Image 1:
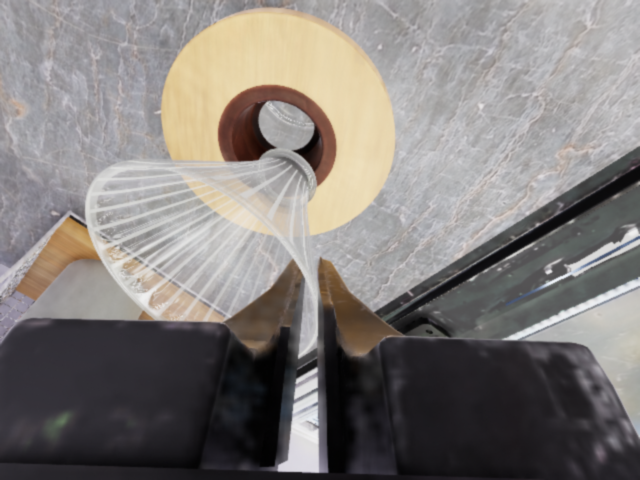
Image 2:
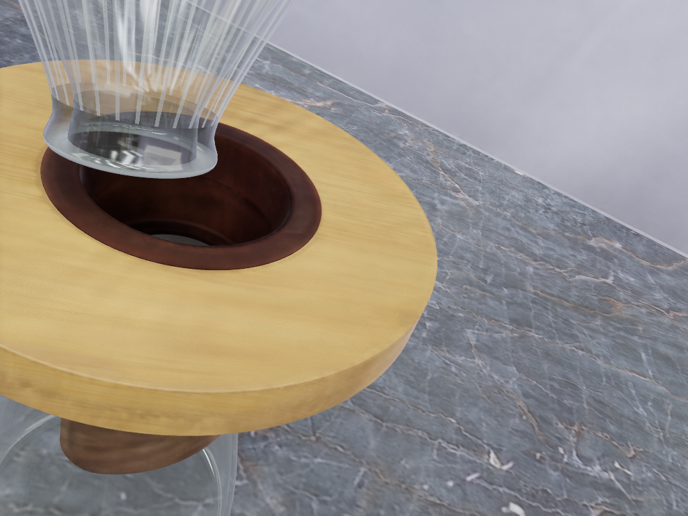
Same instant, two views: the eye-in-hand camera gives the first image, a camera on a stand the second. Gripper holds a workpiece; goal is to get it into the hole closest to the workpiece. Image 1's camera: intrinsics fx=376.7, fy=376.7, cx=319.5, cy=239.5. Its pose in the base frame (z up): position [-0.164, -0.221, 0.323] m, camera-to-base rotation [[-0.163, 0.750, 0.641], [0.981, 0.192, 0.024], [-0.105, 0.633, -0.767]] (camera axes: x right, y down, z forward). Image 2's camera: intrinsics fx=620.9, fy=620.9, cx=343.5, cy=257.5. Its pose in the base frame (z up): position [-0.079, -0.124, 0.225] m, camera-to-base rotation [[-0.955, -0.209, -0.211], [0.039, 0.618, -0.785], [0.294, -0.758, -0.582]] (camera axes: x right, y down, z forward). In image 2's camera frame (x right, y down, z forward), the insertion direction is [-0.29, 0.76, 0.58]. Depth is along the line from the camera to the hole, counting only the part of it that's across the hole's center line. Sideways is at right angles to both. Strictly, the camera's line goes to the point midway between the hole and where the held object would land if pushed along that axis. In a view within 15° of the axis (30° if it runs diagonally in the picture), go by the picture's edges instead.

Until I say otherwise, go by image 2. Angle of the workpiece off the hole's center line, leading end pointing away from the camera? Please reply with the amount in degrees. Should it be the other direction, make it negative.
-15
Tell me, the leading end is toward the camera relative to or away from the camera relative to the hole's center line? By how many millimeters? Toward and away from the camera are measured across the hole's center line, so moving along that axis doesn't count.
toward, 6.9 mm
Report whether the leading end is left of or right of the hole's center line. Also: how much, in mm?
left, 12.6 mm
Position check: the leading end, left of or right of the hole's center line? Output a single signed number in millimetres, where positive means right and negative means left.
-12.6
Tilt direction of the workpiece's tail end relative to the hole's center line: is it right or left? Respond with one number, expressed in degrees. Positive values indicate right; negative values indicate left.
-1
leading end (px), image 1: (287, 177)
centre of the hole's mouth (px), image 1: (276, 146)
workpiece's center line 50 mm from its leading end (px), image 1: (237, 234)
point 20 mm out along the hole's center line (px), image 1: (268, 165)
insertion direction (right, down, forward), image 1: [0.11, -0.63, 0.77]
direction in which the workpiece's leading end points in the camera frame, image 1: [0.35, -0.60, 0.72]
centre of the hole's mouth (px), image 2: (191, 179)
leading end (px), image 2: (133, 151)
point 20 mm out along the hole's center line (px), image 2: (206, 99)
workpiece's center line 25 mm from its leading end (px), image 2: (147, 25)
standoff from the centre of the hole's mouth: 8.5 mm
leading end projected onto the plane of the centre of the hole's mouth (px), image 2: (129, 186)
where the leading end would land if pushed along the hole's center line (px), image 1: (289, 169)
